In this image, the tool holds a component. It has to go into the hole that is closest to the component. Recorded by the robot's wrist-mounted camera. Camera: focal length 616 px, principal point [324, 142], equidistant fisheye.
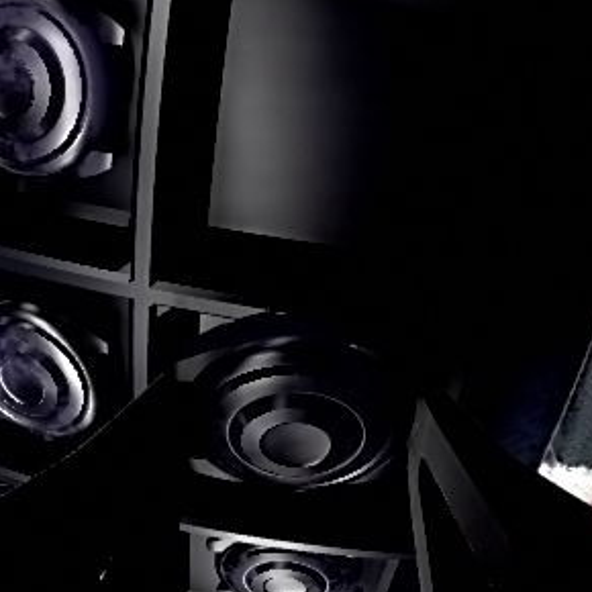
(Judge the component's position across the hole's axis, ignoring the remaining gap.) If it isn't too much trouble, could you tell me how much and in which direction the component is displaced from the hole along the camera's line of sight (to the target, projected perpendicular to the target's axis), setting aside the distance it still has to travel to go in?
21.3 mm toward the camera

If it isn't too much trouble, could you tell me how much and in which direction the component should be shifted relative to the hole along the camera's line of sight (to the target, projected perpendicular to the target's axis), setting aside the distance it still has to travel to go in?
21.3 mm away from the camera

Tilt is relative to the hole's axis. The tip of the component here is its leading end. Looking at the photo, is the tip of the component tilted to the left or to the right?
To the left.

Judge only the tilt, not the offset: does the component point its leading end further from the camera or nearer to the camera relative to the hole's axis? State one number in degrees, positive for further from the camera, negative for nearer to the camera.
-8

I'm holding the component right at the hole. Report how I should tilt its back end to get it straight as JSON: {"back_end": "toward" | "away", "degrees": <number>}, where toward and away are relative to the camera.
{"back_end": "toward", "degrees": 8}

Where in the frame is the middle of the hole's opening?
[313, 455]

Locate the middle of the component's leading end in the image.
[297, 390]

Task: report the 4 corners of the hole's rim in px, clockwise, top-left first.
[150, 303], [518, 354], [439, 554], [151, 516]

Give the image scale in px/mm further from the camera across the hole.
3.4

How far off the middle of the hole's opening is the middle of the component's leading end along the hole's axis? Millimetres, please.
6.1 mm

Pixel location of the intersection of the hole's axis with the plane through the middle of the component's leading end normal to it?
[312, 475]

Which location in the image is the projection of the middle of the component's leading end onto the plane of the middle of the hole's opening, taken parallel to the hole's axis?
[299, 371]

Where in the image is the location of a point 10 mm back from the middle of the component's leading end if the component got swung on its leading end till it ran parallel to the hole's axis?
[292, 427]
